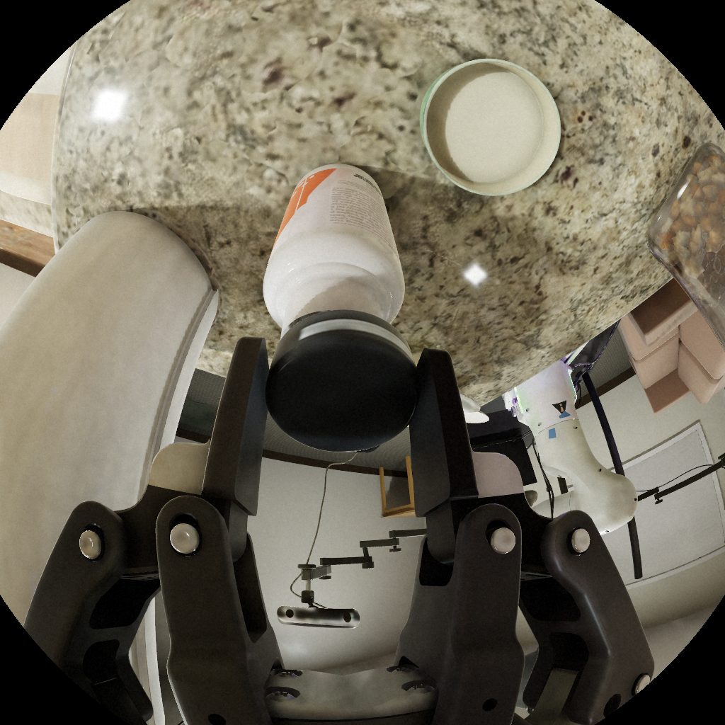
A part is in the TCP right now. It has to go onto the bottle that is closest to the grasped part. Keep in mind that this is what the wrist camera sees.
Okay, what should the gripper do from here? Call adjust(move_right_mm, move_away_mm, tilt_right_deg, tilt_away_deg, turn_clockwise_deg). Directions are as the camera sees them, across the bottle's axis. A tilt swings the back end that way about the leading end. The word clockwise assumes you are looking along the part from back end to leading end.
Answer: adjust(-3.0, -0.7, 0, 18, 0)
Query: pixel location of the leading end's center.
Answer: (342, 372)
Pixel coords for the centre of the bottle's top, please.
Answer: (332, 348)
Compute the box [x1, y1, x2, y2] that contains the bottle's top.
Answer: [280, 310, 384, 376]
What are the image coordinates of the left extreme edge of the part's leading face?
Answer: (273, 372)
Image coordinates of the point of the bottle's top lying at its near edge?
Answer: (332, 309)
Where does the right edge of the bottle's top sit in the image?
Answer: (385, 348)
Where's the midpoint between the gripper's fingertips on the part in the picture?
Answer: (344, 364)
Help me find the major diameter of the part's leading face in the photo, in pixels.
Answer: 140 px
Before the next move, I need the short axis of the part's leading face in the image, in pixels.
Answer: 111 px
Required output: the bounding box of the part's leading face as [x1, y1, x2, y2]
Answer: [272, 308, 412, 420]
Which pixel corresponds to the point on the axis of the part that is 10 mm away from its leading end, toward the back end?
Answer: (343, 396)
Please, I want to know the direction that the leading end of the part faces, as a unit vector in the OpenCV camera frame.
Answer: [-0.07, -0.59, 0.80]
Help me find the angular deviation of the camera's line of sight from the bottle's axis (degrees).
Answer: 52°
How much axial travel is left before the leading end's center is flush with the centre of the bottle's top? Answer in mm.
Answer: 8.3 mm
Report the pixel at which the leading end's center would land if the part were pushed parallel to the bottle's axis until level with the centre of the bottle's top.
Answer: (342, 349)
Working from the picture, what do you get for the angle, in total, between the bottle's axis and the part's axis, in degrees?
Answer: 18°
